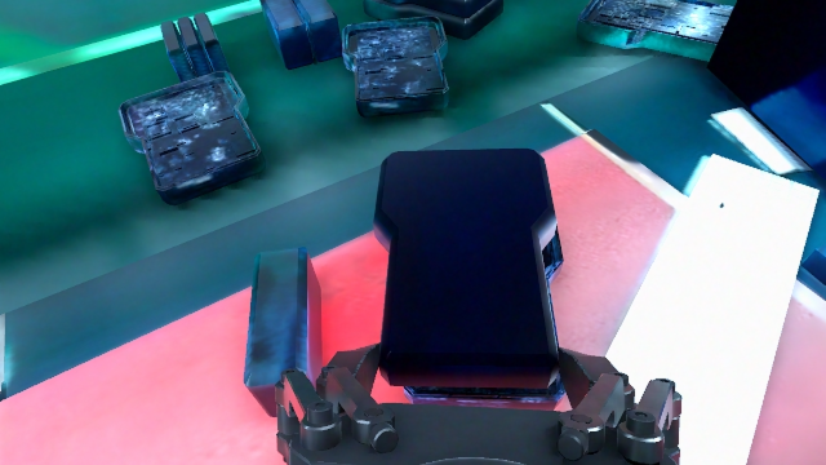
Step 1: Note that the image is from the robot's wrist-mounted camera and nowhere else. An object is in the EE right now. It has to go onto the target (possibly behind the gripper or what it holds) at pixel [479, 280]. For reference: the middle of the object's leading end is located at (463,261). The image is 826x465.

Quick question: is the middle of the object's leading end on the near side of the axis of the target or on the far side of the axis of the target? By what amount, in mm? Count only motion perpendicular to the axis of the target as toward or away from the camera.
Near side, 8.1 mm

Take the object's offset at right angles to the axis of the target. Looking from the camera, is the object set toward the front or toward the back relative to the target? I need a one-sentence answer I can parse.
It is set toward the front.
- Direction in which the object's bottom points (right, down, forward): [0.07, 0.65, 0.76]

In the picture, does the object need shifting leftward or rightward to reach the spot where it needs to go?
It needs shifting rightward.
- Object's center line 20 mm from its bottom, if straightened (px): (464,238)
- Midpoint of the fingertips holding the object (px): (466,348)
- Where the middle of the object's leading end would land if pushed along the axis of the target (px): (462,290)
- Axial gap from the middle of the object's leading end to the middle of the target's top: 28.5 mm
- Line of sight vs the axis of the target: 35°
